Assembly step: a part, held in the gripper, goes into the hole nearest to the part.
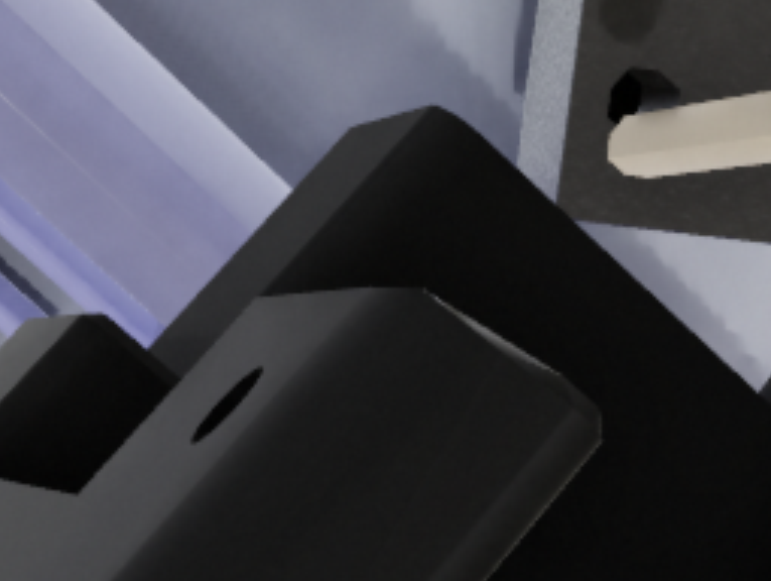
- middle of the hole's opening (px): (643, 103)
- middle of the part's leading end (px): (633, 147)
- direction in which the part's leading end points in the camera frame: [-0.47, 0.07, 0.88]
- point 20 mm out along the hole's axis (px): (665, 107)
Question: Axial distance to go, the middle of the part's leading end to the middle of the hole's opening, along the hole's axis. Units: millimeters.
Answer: Hard to tell from nearly end-on: about 16 to 50 mm. A look from the side would settle it.
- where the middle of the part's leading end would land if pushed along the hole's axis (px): (613, 141)
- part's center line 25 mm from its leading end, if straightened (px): (661, 156)
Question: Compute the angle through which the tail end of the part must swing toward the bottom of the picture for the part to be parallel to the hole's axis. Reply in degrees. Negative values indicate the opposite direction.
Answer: 5
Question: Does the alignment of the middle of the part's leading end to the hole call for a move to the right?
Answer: yes
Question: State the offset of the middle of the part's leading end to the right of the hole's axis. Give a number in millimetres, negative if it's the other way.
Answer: -3.2
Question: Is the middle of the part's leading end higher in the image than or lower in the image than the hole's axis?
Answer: lower
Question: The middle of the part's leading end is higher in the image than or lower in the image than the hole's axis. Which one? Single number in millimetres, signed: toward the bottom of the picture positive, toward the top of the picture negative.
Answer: 3.9
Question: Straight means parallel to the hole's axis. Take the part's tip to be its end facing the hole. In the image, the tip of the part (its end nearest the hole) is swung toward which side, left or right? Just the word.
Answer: left
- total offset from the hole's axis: 5.0 mm
